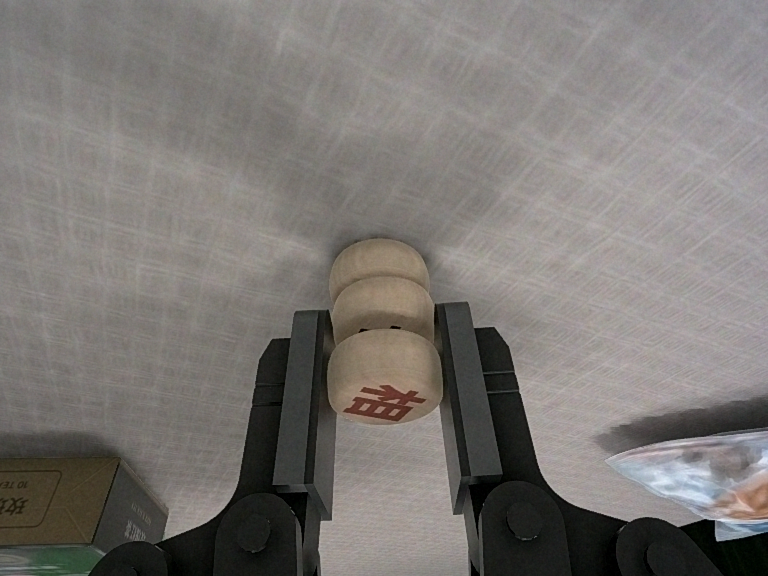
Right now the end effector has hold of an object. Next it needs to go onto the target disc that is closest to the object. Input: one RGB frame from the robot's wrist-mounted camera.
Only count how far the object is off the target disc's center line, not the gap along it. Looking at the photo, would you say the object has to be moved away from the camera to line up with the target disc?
Yes

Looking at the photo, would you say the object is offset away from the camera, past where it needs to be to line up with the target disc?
No
